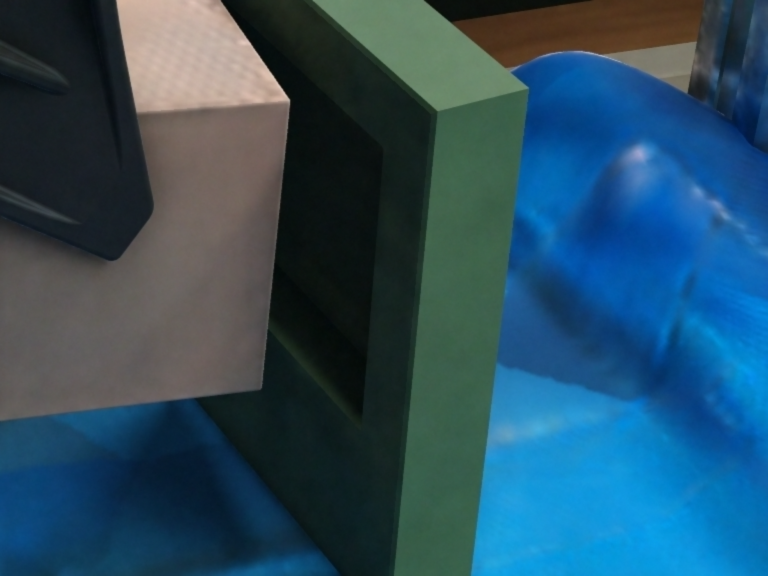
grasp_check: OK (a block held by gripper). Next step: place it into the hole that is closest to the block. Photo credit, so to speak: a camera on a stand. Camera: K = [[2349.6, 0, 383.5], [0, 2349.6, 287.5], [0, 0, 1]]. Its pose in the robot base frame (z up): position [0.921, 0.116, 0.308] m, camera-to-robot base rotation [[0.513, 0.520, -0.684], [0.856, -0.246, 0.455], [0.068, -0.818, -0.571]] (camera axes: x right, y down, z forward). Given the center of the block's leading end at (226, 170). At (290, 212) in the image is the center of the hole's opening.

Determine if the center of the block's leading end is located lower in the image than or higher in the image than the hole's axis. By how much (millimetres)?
10.5 mm higher
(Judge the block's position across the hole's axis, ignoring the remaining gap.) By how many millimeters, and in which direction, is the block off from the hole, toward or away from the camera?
6.2 mm away from the camera
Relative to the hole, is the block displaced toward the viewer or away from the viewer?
Away from the viewer
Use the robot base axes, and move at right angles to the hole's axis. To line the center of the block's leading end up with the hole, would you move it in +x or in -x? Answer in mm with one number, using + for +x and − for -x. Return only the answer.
+11.2
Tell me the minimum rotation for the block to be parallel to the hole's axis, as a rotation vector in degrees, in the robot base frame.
[3, 0, 10]
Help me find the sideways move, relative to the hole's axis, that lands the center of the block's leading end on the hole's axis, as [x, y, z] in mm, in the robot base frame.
[11.2, 0.0, -4.8]
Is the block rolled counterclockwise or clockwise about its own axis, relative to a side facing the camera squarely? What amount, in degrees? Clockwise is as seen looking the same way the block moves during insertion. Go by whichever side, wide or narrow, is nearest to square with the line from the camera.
31 degrees clockwise
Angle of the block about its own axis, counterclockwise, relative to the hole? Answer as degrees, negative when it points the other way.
+1
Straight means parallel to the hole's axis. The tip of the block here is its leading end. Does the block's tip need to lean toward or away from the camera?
It needs to lean away from the camera.
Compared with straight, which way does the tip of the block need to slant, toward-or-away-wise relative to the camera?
Away from the camera
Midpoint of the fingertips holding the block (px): (87, 144)
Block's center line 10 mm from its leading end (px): (174, 175)
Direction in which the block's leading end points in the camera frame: [0.93, -0.10, 0.36]
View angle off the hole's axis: 65 degrees
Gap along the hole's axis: 7.6 mm
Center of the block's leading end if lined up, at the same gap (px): (254, 222)
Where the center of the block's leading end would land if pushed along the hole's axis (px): (262, 161)
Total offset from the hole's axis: 12.2 mm
